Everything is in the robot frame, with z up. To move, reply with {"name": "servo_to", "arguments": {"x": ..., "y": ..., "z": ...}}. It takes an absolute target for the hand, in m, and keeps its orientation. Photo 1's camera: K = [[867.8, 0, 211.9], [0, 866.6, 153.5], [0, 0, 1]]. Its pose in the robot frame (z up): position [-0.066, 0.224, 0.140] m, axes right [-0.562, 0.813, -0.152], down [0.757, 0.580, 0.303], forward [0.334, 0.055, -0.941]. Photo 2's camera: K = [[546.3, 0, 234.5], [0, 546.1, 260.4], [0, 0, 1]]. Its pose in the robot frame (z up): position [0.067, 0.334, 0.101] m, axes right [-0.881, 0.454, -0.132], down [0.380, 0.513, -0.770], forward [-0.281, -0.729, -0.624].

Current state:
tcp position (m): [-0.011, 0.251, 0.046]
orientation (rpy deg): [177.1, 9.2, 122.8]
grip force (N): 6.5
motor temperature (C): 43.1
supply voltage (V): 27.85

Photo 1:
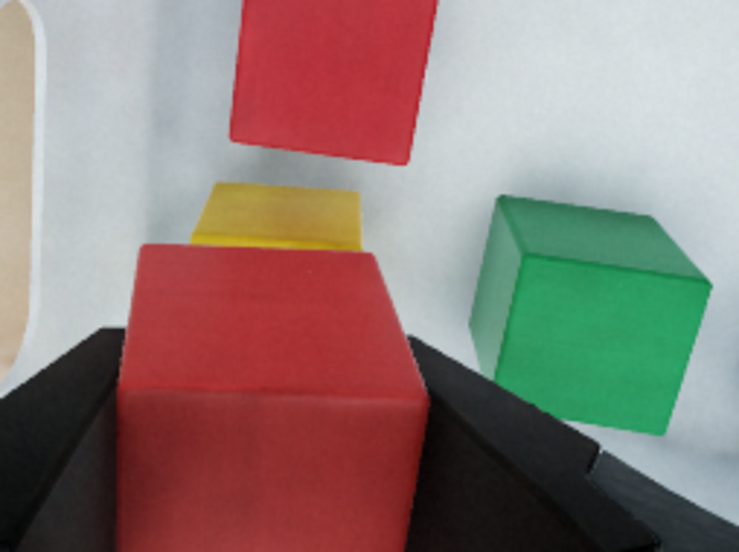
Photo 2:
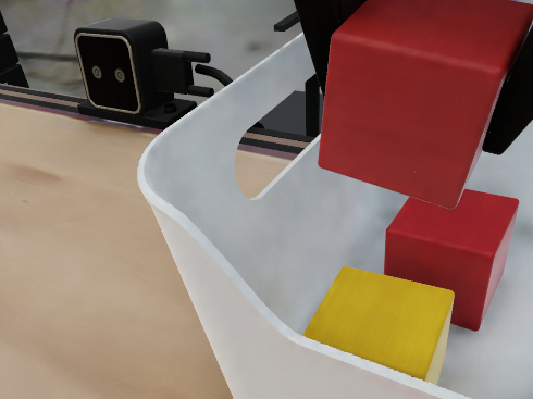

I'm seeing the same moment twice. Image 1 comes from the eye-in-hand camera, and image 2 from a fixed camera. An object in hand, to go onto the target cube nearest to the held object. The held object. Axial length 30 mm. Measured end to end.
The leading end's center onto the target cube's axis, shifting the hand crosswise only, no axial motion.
{"name": "servo_to", "arguments": {"x": 0.002, "y": 0.260, "z": 0.046}}

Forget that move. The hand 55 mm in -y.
{"name": "servo_to", "arguments": {"x": -0.011, "y": 0.196, "z": 0.046}}
